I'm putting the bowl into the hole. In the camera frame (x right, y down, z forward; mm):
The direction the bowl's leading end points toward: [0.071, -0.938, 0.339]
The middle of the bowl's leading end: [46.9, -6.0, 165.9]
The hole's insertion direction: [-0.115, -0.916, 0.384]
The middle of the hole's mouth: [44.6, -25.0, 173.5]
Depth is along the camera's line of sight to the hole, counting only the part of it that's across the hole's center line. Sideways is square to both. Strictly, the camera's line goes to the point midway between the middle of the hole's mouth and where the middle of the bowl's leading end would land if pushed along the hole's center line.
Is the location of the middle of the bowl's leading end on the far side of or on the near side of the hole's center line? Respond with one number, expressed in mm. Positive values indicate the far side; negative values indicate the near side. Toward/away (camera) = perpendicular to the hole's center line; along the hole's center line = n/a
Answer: 0.3
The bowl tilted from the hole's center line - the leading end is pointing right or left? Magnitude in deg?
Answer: right, 11.0°
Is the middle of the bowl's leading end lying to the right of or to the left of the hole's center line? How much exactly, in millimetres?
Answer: left, 0.2 mm
